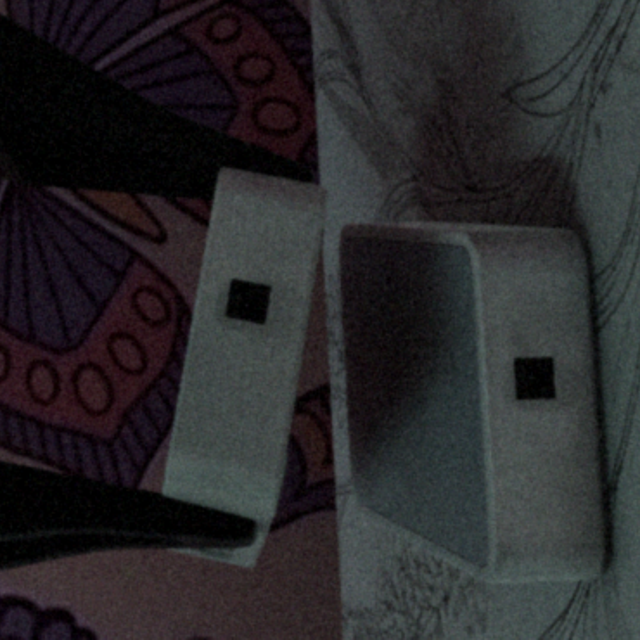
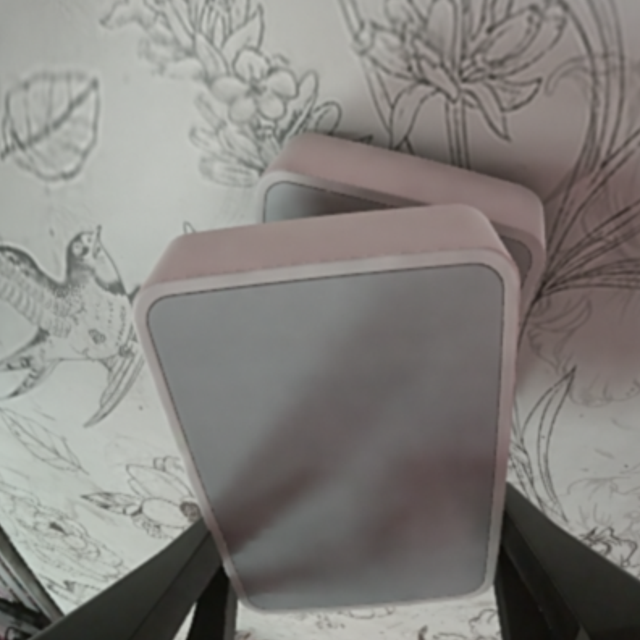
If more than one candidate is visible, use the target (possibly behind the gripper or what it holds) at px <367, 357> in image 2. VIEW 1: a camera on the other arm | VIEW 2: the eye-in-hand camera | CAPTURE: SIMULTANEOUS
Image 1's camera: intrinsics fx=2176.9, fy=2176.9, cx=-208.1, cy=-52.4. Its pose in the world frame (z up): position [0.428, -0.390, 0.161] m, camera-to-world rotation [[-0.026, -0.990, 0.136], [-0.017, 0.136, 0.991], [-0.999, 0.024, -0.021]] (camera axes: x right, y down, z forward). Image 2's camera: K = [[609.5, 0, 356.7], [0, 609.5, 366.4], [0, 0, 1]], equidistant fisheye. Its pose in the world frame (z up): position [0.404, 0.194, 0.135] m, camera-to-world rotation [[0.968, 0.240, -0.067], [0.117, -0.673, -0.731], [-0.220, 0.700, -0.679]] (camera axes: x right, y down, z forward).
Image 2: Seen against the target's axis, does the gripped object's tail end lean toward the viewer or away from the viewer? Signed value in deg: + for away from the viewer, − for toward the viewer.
-13.7
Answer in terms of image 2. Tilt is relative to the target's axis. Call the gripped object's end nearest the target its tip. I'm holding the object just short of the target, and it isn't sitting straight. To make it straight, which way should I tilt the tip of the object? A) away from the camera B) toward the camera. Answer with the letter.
B
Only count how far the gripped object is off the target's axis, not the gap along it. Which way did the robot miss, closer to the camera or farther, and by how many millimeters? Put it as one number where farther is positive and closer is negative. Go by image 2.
-4 mm
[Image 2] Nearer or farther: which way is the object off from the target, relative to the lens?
Nearer
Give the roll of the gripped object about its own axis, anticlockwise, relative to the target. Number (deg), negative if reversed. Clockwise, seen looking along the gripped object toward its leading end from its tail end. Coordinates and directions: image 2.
15.2
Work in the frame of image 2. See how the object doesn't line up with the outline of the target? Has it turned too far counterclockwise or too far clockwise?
counterclockwise
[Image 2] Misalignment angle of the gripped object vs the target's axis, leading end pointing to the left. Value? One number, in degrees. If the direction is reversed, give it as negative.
11.7
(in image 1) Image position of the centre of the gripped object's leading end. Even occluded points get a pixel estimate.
[292, 390]
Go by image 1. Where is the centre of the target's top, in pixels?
[407, 385]
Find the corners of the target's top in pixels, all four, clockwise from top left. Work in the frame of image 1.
[336, 220], [475, 230], [496, 593], [351, 512]
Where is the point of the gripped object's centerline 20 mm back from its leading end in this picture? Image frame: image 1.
[198, 370]
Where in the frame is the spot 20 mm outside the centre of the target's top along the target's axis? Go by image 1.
[313, 388]
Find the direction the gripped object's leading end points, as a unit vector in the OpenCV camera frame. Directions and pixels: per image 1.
[0.96, 0.17, -0.22]
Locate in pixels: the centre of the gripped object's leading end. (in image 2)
[346, 414]
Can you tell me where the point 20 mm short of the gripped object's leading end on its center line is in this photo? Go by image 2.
[348, 474]
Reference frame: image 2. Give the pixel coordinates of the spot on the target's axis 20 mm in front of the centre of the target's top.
[350, 414]
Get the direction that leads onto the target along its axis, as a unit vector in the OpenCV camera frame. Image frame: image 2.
[0.22, -0.70, 0.68]
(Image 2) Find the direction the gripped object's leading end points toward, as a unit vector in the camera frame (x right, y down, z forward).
[-0.03, -0.57, 0.82]
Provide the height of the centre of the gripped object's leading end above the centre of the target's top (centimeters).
2.4 cm
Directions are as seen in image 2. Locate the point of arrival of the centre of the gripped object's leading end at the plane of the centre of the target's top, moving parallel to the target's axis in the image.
[367, 345]
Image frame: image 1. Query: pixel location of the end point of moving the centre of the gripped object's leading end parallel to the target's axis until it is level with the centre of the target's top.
[401, 387]
